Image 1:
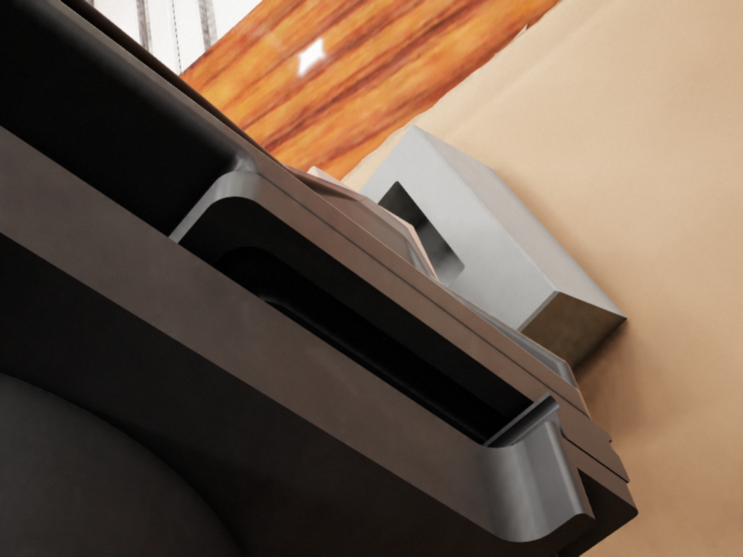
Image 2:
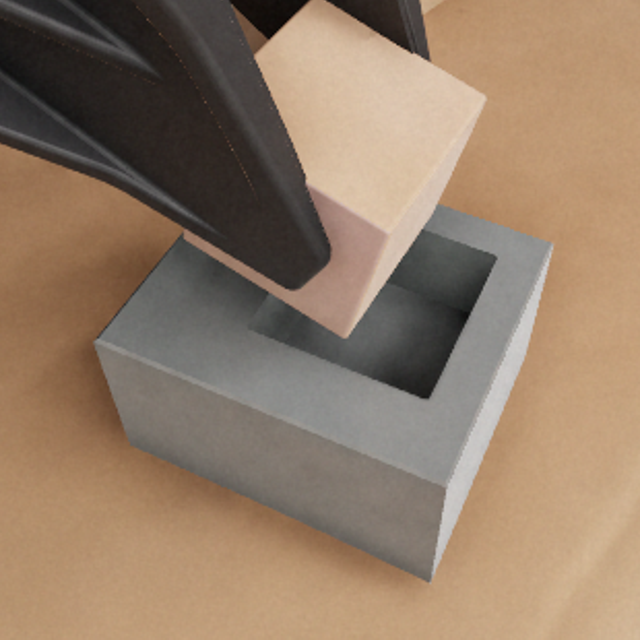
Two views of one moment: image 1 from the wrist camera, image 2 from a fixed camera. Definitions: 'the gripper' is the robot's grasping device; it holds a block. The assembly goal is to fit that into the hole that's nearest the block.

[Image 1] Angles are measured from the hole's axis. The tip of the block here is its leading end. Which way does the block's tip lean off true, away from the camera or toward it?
Toward
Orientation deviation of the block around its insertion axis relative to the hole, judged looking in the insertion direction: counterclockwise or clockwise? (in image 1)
clockwise
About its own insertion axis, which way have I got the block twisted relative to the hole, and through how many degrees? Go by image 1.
Clockwise, through 4 degrees.
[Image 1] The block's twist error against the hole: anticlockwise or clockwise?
The twist error is clockwise.
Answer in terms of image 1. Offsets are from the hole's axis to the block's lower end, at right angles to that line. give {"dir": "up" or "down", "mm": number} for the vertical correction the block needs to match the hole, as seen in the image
{"dir": "up", "mm": 9}
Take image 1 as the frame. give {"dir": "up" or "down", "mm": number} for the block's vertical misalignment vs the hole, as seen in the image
{"dir": "down", "mm": 9}
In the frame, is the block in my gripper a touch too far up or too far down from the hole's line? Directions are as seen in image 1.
down
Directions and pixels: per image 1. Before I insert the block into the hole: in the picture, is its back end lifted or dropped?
Lifted
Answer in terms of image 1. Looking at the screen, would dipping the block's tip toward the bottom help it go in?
No
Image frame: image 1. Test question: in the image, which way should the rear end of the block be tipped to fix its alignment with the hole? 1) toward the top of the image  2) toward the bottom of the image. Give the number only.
2
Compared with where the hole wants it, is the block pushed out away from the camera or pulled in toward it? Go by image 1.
Pulled in
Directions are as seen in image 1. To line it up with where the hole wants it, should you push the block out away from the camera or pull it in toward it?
Push out
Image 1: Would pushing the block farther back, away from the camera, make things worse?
No
